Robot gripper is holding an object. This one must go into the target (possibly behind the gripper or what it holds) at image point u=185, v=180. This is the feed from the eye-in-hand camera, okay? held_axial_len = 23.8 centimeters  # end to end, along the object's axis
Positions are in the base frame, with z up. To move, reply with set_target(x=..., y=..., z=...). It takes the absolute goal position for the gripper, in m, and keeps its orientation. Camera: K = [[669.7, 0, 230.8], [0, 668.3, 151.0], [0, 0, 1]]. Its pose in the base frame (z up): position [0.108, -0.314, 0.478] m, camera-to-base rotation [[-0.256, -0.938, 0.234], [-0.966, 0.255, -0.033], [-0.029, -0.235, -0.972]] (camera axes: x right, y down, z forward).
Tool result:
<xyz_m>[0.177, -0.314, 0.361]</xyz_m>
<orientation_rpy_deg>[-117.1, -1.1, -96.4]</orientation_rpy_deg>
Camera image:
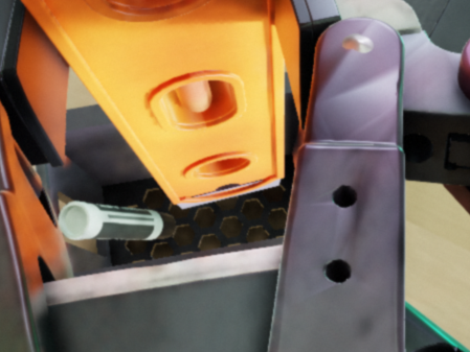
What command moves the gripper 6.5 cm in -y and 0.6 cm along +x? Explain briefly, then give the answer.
Now at [0.177, -0.314, 0.361]
Move by [0.006, -0.065, 0.000]
x: 0.177 + 0.006 = 0.183
y: -0.314 - 0.065 = -0.379
z: 0.361 + 0.000 = 0.361
Answer: set_target(x=0.183, y=-0.379, z=0.361)

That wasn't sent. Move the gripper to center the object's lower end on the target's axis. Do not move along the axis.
set_target(x=0.189, y=-0.297, z=0.361)
